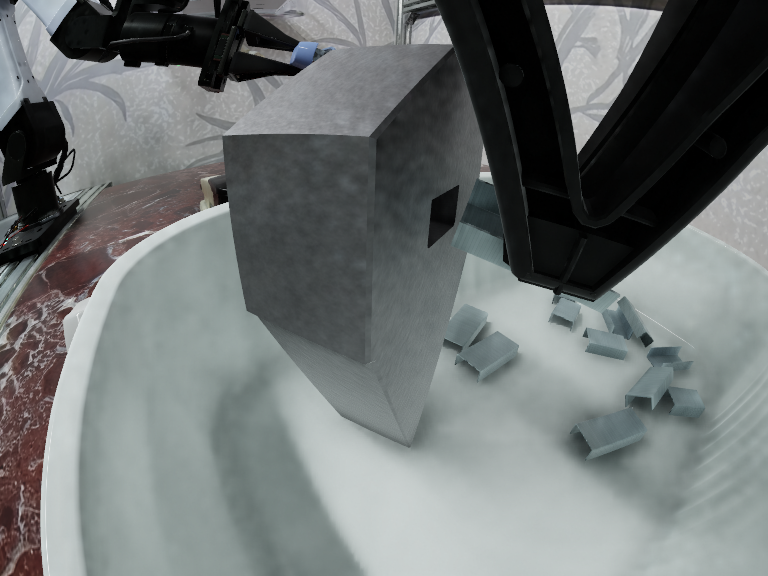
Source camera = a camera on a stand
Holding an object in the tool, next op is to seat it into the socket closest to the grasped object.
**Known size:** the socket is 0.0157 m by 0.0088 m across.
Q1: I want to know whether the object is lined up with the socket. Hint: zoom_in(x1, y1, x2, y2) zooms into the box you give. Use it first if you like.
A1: zoom_in(370, 100, 520, 250)
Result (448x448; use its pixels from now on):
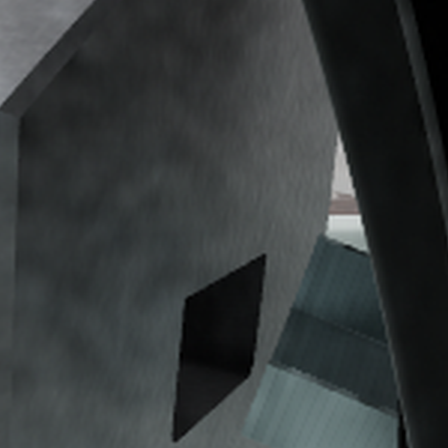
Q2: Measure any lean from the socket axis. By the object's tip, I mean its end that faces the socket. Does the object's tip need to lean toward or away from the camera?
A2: It needs to lean away from the camera.
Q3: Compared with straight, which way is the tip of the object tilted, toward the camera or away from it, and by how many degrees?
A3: Toward the camera, 13°
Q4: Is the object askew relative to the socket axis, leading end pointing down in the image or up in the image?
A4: Up
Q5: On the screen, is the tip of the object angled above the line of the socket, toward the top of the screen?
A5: Yes
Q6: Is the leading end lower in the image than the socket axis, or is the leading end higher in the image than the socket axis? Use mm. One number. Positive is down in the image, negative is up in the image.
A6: -1.3
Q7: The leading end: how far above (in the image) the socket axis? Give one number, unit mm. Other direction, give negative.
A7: 1.3
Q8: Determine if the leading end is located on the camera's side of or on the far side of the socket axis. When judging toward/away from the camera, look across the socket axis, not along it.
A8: Camera's side
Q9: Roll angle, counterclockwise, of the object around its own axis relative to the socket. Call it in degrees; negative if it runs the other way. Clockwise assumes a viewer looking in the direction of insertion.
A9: 22
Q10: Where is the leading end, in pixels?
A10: [281, 332]
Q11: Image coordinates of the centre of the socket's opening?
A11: [223, 341]
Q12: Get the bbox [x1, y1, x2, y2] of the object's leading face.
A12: [238, 233, 319, 440]
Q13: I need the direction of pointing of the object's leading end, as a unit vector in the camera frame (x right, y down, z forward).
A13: [-0.91, -0.39, 0.14]
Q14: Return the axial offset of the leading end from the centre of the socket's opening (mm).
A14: 4.3
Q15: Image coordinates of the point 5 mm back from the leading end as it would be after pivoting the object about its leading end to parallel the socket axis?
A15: [365, 351]
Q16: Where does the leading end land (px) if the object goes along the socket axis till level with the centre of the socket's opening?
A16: [211, 317]
